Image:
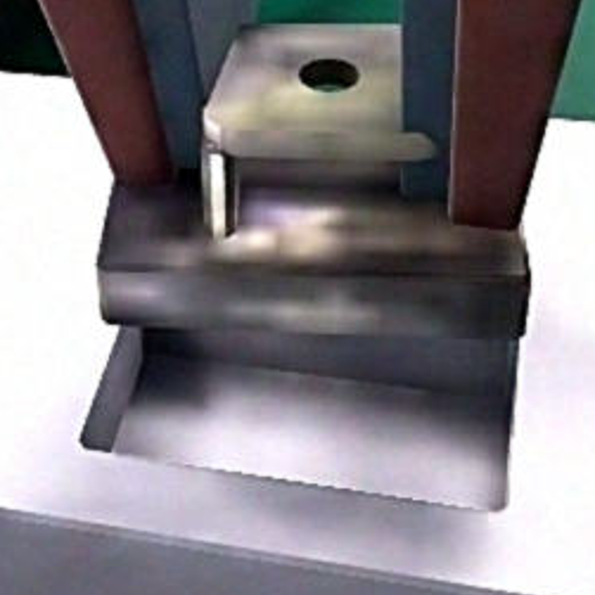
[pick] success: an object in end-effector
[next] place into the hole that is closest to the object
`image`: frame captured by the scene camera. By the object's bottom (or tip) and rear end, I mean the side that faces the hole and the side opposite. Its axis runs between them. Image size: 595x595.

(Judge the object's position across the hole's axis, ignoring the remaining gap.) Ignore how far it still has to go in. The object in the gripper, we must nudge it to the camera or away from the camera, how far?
To the camera, 2.1 mm.

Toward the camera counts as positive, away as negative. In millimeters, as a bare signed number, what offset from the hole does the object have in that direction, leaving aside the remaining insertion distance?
-2.1

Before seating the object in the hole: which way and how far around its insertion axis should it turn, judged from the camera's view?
clockwise 8°

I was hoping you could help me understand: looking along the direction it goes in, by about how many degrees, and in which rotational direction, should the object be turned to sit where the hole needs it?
8° clockwise
